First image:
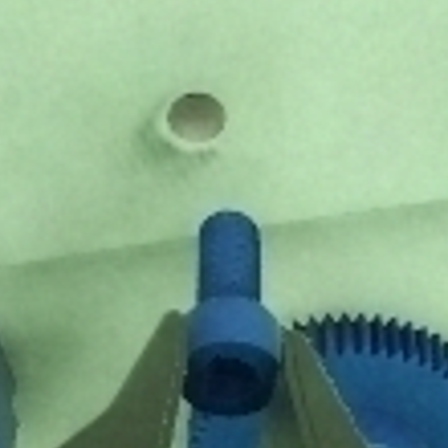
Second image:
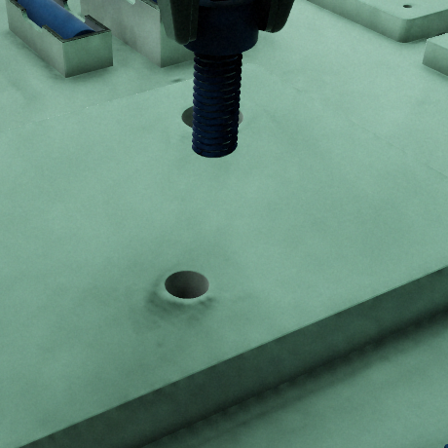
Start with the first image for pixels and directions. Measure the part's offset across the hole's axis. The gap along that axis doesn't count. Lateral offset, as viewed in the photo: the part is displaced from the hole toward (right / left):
Right
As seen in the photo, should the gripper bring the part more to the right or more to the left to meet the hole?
It should bring it more to the left.
